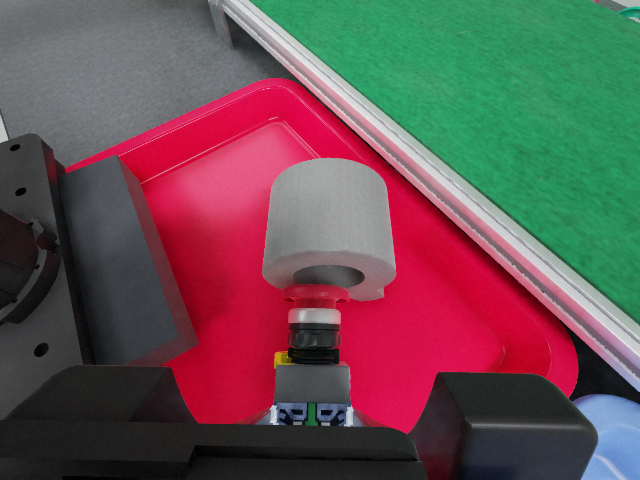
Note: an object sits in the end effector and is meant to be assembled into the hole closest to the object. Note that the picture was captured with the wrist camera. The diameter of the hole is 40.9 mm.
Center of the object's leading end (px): (315, 286)
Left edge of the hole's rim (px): (292, 278)
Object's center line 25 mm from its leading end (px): (314, 332)
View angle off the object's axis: 81 degrees
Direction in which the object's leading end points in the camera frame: [0.02, -0.95, 0.31]
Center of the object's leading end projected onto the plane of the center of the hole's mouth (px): (315, 281)
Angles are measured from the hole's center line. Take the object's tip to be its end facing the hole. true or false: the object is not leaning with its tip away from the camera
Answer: true
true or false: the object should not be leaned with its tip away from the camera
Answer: false
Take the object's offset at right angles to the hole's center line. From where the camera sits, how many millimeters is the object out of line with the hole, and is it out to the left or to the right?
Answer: 7.6 mm, to the left
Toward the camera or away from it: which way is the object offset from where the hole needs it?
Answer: Away
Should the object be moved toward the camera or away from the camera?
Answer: toward the camera
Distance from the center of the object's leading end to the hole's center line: 8.9 mm
